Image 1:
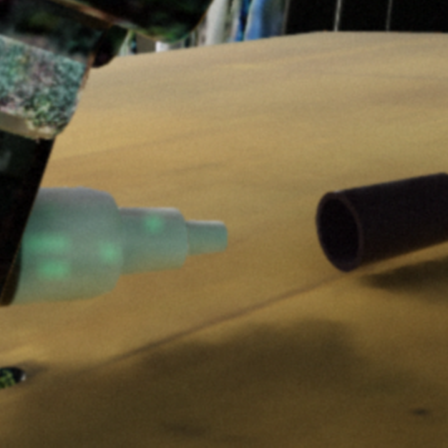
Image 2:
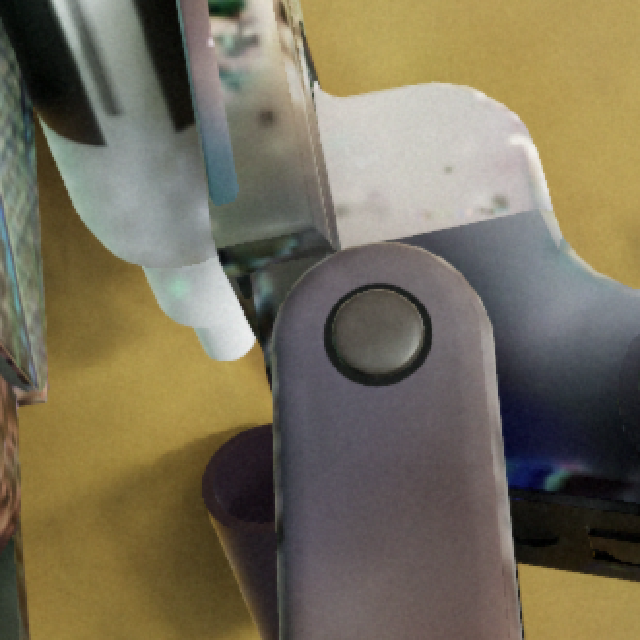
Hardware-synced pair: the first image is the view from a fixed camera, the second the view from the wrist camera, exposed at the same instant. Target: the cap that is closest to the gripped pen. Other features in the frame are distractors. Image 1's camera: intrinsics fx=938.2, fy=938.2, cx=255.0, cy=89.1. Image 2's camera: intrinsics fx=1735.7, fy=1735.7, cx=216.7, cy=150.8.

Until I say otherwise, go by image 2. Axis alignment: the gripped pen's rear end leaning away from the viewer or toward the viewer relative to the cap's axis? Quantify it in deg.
toward, 9 degrees
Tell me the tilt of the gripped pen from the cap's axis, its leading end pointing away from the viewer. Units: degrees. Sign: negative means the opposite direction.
9
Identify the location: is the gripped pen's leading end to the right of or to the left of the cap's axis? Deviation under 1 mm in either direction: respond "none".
none
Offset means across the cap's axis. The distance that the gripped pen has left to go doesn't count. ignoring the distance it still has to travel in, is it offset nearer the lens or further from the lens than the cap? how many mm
nearer the lens, 3.6 mm
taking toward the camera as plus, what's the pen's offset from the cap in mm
+3.6 mm
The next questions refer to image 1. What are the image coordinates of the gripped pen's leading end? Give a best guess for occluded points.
(220, 236)
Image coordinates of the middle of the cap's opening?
(338, 231)
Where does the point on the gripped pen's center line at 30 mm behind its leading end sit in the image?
(43, 245)
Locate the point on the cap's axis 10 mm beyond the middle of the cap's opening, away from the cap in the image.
(291, 242)
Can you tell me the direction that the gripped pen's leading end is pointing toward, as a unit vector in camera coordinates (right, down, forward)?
[0.87, 0.04, 0.49]
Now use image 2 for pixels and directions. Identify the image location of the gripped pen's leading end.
(228, 338)
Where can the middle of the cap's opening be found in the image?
(270, 476)
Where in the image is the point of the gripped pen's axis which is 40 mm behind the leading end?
(123, 22)
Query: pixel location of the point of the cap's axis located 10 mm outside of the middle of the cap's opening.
(248, 409)
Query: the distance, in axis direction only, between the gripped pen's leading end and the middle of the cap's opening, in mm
23.1 mm
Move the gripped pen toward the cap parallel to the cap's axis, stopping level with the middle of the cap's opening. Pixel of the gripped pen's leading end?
(281, 501)
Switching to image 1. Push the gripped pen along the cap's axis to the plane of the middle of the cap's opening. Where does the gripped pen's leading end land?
(334, 211)
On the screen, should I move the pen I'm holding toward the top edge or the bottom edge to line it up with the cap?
bottom
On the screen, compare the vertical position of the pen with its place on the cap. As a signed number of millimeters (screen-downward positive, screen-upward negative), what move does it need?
+3.7 mm
